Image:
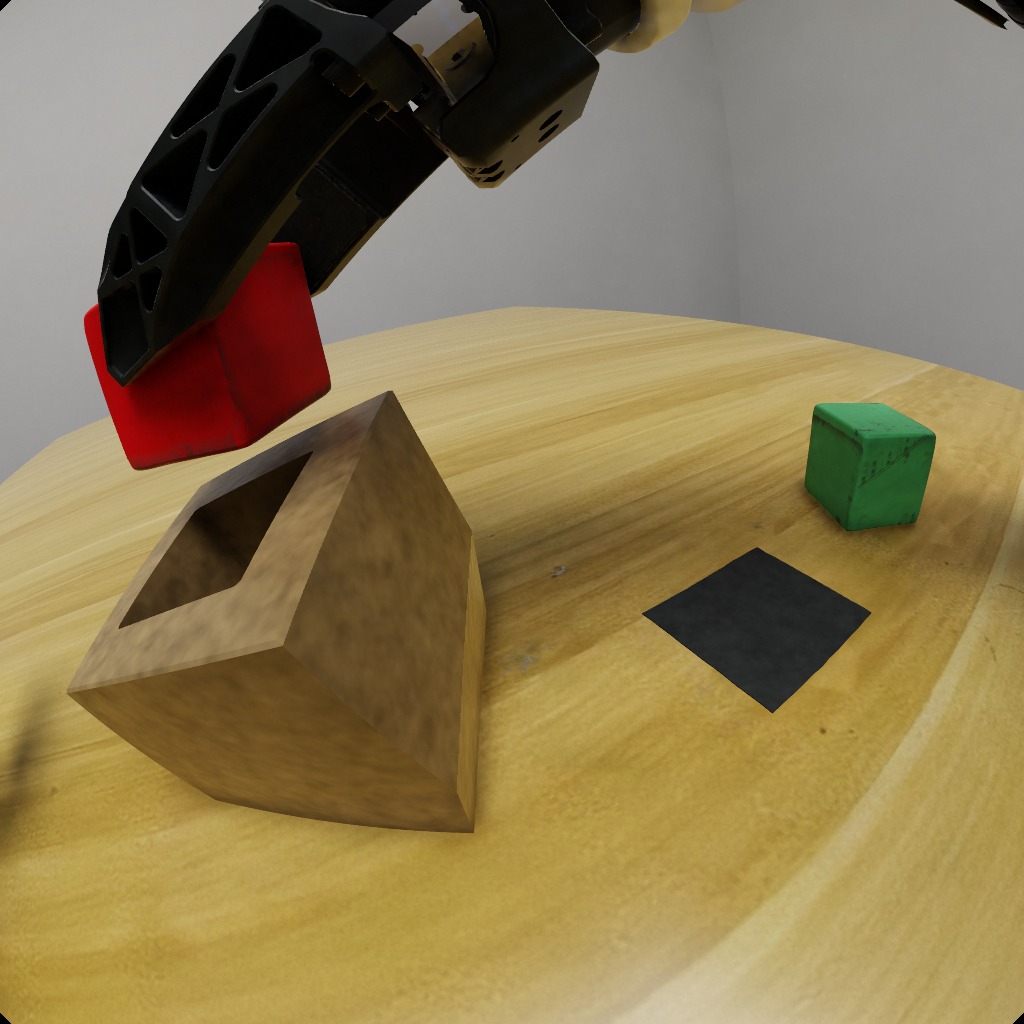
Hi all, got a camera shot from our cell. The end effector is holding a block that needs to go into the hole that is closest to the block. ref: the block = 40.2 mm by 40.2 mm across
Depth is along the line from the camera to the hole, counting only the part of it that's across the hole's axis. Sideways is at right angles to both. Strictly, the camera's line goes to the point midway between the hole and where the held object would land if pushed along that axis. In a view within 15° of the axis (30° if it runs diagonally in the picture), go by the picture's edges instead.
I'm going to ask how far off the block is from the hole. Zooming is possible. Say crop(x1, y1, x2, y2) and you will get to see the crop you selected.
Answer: crop(0, 260, 520, 780)
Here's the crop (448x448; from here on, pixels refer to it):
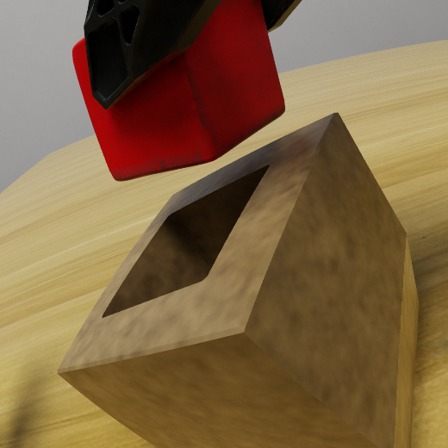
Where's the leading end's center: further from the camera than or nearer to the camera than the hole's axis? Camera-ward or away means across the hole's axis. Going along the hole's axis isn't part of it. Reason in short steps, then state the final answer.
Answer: Leading end at (201, 146), hole at (182, 239)
Gap along the axis ≈ 11.1 mm
Pushed straight in, it lands at (222, 176)
Its miss has a component of 21.2 px further from the camera
Scale that way ≈ 0.95 px/mm
Offset = 21.2 / 0.95 = 22.3 mm
=> further
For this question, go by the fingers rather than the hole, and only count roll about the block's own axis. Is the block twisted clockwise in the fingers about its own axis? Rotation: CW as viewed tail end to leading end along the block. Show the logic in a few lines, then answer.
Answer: Across its leading end, its midline runs from (156, 157) to (257, 133)
Square in the fingers, that would run from (152, 159) to (260, 131)
So it's rolled about 5° clockwise
=> yes
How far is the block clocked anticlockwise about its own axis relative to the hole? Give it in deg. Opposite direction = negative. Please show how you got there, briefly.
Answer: Across its leading end, its midline runs from (156, 157) to (257, 133)
Matched to the hole, that would run from (152, 159) to (260, 131)
So it's rolled about 6° clockwise
=> -6
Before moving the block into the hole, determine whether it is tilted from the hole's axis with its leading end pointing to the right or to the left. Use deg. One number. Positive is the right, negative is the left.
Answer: -15
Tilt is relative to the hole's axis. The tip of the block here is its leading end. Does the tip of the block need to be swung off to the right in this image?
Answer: Yes.
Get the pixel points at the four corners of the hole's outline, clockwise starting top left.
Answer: (169, 214), (271, 163), (205, 279), (100, 318)
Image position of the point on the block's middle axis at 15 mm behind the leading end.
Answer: (185, 96)
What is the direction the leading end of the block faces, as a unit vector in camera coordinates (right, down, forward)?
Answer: [0.16, 0.87, 0.47]
